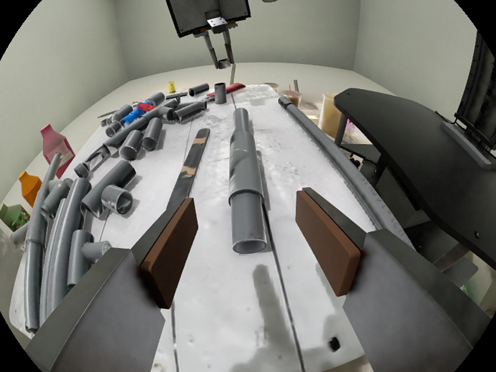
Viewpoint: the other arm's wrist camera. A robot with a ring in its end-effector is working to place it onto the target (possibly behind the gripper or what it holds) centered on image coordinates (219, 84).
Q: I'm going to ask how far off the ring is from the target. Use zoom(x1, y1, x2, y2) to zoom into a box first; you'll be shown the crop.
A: zoom(180, 30, 280, 130)
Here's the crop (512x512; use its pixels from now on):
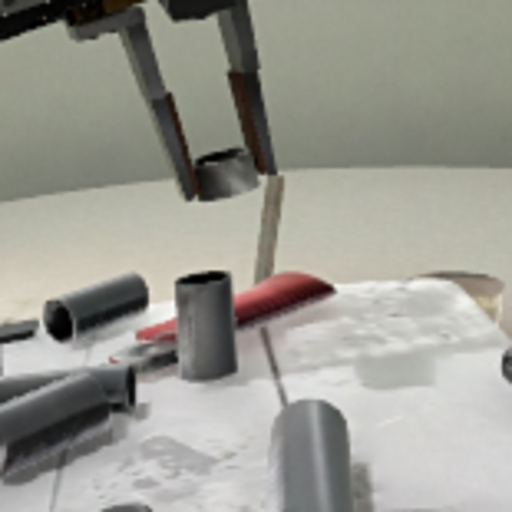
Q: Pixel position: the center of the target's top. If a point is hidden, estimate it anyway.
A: (203, 277)
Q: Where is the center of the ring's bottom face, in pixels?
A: (229, 192)
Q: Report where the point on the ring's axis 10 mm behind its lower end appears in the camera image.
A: (223, 171)
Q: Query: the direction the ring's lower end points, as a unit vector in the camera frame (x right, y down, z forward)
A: [0.20, 0.66, 0.72]
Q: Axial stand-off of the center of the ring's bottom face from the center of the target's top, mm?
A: 37 mm
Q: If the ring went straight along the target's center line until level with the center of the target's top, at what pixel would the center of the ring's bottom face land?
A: (235, 273)
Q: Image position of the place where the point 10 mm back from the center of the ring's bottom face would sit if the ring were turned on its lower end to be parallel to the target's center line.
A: (227, 170)
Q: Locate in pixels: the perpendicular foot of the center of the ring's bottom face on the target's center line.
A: (195, 197)
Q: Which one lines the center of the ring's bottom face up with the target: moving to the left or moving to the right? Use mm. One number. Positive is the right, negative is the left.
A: -14
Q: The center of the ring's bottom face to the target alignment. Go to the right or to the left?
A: left
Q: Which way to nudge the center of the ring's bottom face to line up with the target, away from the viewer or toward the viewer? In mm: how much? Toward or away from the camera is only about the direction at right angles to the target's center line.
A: Can't tell exactly from this view: somewhere between 22 mm toward and 3 mm away. I'd look again from closer, or from another side.
